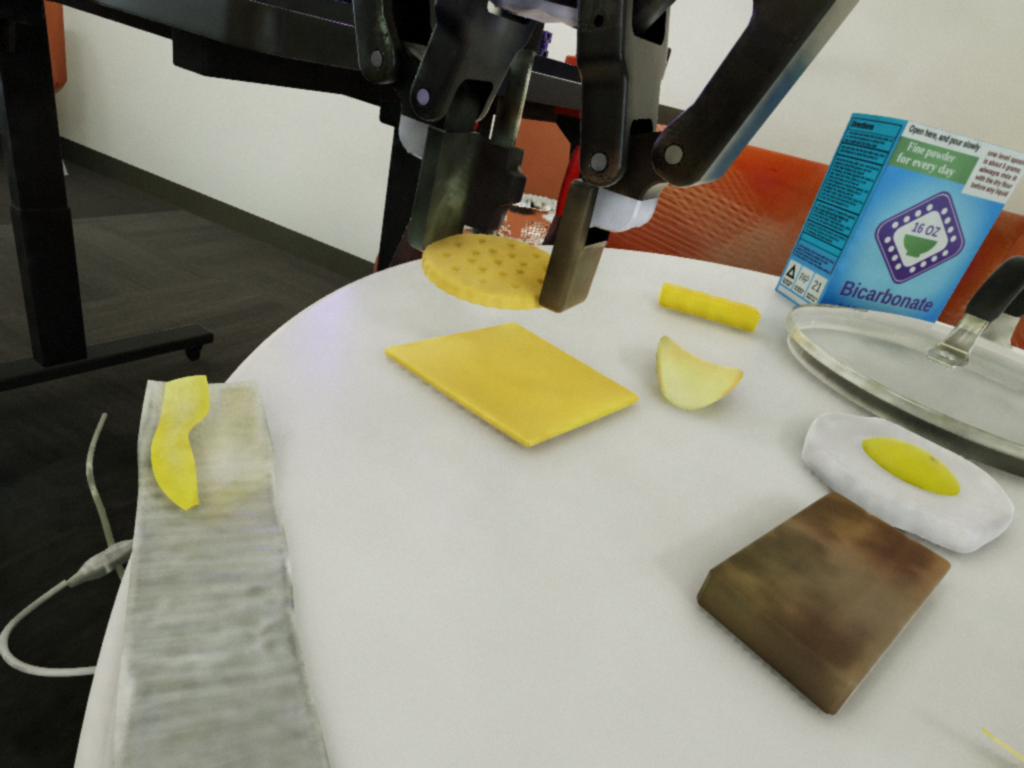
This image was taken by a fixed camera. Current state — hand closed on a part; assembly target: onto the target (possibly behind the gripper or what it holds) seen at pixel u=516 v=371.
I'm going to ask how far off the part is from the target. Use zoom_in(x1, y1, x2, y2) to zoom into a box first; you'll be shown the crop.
zoom_in(230, 100, 750, 620)
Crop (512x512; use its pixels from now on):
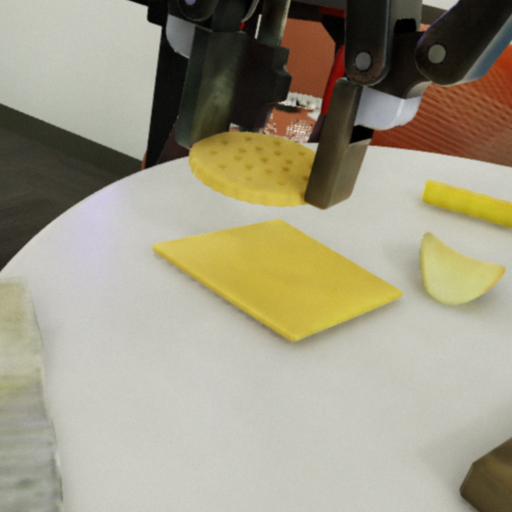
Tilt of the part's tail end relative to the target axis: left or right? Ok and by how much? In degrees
2° left
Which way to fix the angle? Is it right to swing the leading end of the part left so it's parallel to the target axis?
Yes
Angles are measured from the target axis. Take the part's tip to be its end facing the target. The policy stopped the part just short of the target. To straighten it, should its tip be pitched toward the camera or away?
Its tip should be pitched toward the camera.
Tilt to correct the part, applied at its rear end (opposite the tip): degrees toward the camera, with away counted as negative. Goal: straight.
-7°
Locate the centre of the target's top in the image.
(282, 267)
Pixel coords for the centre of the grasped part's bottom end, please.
(261, 171)
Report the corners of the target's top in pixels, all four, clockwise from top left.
(151, 241), (276, 217), (406, 291), (291, 340)
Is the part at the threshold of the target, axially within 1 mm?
No
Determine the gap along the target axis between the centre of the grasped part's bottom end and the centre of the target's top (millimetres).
31.1
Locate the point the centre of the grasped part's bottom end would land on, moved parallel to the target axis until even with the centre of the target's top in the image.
(242, 255)
